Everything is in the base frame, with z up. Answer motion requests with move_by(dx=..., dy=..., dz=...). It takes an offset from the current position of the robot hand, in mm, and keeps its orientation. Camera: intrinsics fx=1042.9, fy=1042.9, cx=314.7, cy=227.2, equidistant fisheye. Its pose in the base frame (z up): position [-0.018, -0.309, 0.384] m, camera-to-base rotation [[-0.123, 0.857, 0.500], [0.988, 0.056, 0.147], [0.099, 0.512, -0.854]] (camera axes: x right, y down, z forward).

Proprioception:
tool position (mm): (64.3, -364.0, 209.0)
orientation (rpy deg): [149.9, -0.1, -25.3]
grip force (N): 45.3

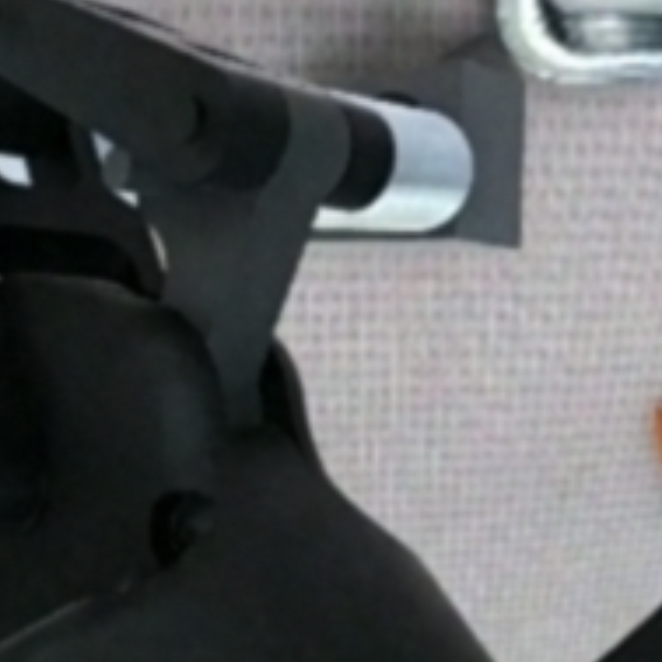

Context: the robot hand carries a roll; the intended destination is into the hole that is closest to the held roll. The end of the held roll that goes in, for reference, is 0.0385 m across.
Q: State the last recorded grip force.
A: 45.3 N
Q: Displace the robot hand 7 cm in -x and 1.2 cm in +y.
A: move_by(dx=-70.0, dy=12.0, dz=0.0)
